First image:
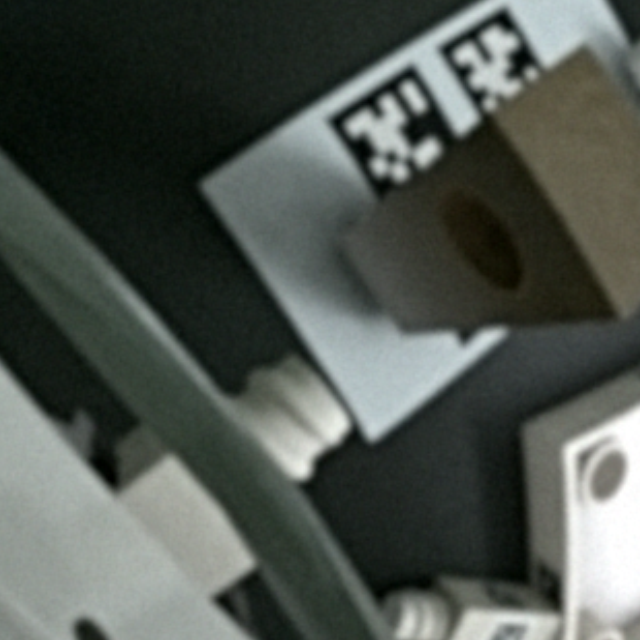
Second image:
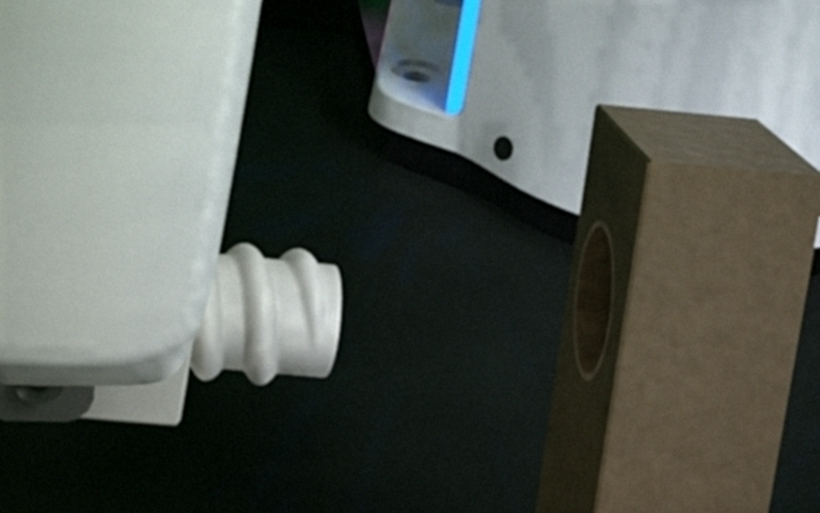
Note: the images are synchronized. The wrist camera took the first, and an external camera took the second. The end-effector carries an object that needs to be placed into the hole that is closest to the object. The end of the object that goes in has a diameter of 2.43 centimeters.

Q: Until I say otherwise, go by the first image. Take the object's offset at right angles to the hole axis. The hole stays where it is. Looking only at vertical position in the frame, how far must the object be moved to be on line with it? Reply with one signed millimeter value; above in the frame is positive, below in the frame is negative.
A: +4.0 mm
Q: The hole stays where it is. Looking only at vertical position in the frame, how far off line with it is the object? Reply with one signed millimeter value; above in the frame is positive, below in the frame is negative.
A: -4.0 mm
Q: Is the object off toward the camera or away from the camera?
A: away from the camera
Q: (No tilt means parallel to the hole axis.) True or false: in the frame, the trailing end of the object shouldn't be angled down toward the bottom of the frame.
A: True
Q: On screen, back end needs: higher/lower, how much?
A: Higher, 2.8°
